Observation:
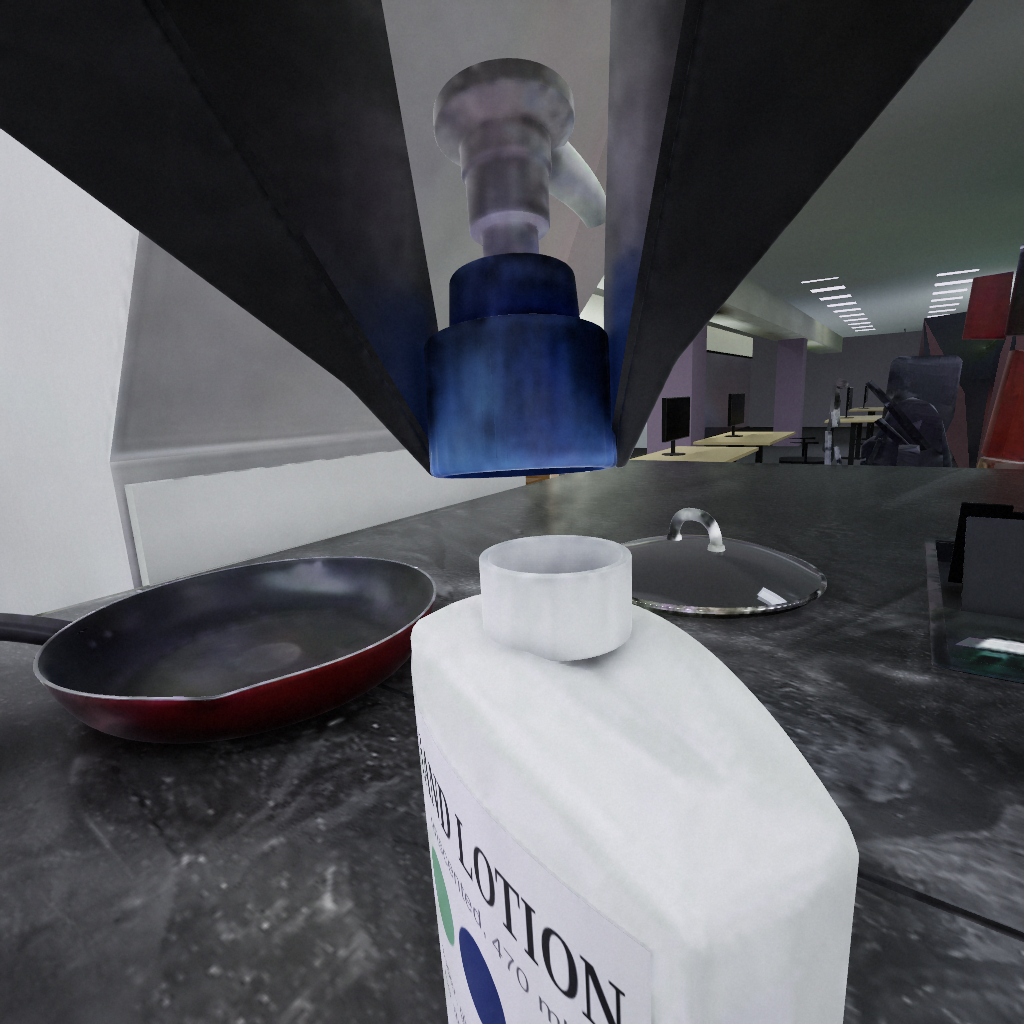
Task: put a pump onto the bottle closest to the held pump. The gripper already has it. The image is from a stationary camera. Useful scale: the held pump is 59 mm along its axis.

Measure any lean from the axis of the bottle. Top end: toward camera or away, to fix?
toward
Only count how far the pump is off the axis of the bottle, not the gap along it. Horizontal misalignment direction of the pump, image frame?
left
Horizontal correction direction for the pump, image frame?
right
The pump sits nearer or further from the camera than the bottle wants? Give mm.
Nearer, 3 mm.
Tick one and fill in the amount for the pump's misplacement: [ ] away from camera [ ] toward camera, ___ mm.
Toward camera, 3 mm
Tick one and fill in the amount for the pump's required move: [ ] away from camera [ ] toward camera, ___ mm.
Away from camera, 3 mm
